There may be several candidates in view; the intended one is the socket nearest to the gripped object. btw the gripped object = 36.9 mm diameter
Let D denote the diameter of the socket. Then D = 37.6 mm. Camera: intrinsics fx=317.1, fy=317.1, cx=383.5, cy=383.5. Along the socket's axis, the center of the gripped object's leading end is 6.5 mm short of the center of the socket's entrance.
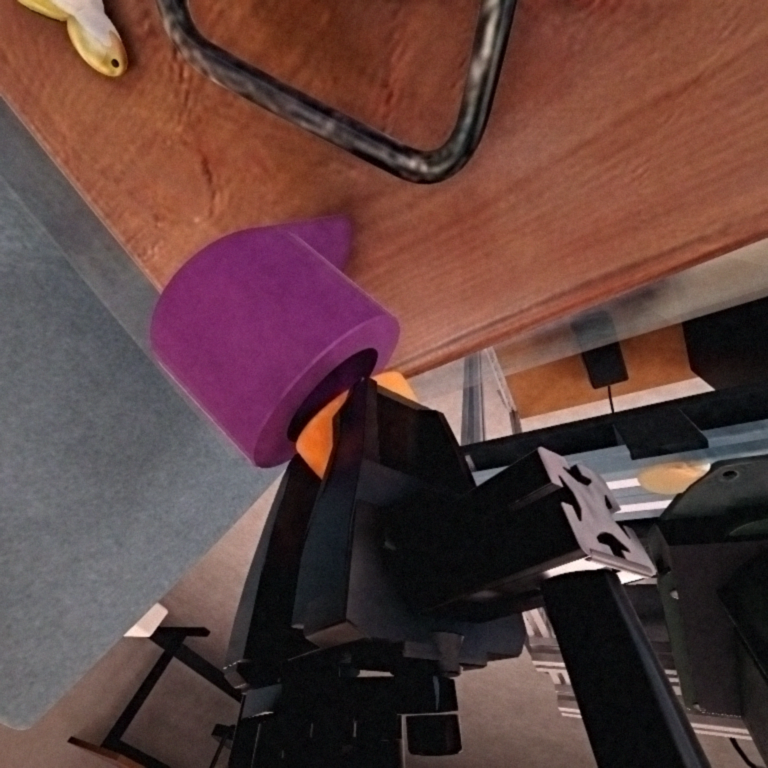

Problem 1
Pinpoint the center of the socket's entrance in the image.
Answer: [336, 396]

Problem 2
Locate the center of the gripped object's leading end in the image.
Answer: [349, 409]

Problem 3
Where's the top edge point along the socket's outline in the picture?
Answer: [377, 352]

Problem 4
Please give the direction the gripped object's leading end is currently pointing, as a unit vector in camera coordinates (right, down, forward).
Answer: [-0.59, -0.75, 0.30]

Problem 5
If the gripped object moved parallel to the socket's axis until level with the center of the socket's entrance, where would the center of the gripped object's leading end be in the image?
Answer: [333, 394]

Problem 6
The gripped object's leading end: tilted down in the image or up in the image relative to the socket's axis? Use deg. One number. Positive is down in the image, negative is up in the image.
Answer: -10

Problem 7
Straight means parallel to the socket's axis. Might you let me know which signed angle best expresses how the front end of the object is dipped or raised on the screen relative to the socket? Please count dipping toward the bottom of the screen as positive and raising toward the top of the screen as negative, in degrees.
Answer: -10°

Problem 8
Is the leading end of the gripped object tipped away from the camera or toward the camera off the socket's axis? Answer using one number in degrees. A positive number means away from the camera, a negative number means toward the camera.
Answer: 5

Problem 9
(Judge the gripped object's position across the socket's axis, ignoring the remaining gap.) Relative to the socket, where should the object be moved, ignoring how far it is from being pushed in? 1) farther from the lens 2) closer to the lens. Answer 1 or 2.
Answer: 1

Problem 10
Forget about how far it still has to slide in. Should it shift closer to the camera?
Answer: No

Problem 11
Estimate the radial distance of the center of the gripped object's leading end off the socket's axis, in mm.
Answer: 2.5 mm
